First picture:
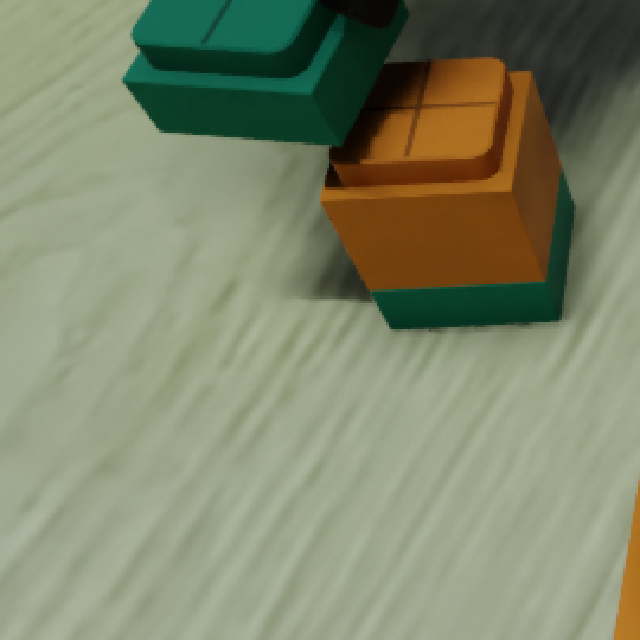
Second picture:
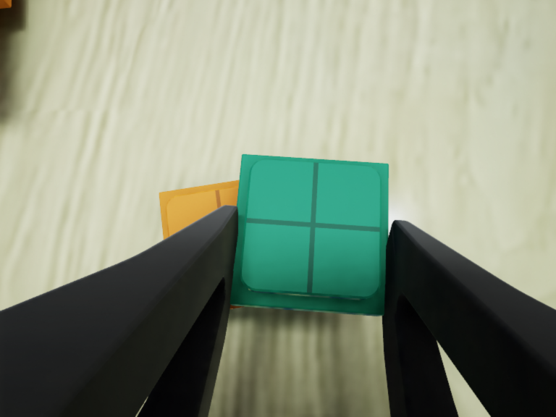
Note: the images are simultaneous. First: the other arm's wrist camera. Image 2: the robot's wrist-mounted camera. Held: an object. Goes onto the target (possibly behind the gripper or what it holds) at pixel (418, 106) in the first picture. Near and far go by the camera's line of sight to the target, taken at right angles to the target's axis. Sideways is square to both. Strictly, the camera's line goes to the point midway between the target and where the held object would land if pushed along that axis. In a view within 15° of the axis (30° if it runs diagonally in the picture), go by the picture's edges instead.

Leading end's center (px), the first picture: [288, 71]
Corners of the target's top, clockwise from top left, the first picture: [352, 61], [508, 54], [488, 155], [322, 163]
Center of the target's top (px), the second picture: [223, 241]
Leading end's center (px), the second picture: [308, 239]
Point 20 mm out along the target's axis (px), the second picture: [206, 230]
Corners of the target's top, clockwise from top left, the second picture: [162, 196], [270, 179], [287, 289], [174, 307]
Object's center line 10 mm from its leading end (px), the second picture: [311, 229]
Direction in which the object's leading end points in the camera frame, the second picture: [0.00, 0.26, 0.96]
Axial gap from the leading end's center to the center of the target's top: 5.1 mm
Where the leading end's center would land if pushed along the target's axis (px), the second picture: [307, 241]
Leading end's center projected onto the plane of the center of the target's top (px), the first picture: [303, 100]
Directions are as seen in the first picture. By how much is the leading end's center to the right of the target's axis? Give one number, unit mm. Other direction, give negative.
-16.7
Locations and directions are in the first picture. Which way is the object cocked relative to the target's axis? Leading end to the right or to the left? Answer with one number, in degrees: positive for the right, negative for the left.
4
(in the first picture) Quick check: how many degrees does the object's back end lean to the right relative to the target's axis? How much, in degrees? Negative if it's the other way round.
-4
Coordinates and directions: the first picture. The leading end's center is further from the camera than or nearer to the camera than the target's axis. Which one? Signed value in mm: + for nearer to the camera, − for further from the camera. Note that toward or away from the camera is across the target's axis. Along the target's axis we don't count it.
-11.1
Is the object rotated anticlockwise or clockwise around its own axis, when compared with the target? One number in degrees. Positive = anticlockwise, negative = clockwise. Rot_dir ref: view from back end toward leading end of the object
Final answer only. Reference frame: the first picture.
-13
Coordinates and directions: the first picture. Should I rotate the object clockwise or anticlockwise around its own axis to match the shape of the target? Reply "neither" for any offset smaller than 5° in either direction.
Anticlockwise
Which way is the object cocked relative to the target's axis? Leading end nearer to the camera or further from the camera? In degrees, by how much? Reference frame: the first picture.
Further, 3°
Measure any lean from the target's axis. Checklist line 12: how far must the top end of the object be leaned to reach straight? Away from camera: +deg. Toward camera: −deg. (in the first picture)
3°
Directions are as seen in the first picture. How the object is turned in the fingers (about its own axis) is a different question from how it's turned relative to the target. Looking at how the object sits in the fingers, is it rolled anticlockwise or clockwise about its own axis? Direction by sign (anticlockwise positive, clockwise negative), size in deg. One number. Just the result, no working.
1
